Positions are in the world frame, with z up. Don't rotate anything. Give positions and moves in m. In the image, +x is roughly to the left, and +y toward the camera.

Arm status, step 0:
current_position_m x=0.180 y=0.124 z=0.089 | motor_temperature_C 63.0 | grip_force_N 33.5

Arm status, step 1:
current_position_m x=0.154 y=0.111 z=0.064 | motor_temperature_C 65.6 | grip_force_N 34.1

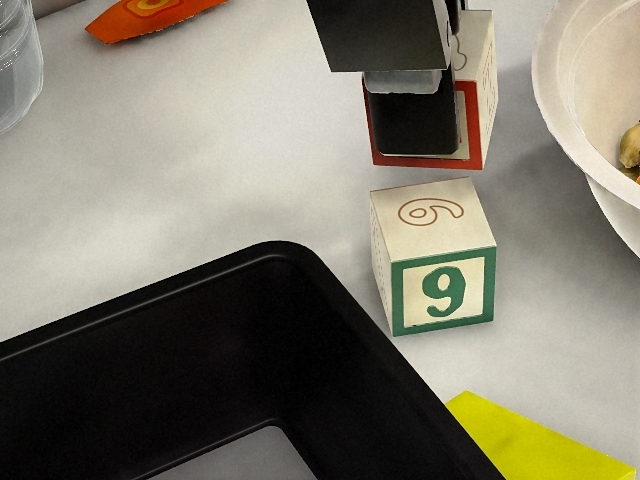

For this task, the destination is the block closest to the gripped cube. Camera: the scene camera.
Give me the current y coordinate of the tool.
0.111
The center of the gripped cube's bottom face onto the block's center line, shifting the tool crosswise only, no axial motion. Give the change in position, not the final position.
x=0.001 y=0.007 z=0.000
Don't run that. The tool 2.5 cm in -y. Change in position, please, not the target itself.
x=0.000 y=-0.025 z=0.000
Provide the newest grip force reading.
34.1 N
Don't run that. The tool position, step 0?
x=0.180 y=0.124 z=0.089
